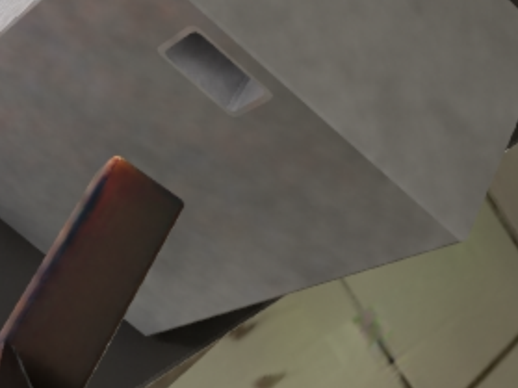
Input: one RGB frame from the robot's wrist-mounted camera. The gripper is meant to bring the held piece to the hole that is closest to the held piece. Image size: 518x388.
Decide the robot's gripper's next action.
Twist the held piece 7° clockwise, as seen from its rear end. Then push it straight in.
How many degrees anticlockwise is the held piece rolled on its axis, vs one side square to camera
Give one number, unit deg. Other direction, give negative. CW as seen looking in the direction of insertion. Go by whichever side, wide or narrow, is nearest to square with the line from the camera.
-11
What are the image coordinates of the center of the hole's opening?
(214, 72)
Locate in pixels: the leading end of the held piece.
(142, 185)
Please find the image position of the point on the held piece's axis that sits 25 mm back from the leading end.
(41, 360)
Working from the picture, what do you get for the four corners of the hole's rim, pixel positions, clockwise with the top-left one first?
(162, 52), (195, 29), (267, 93), (231, 113)
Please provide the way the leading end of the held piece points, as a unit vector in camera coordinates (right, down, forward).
[0.47, -0.75, 0.47]
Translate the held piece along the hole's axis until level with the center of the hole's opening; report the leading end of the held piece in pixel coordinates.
(211, 72)
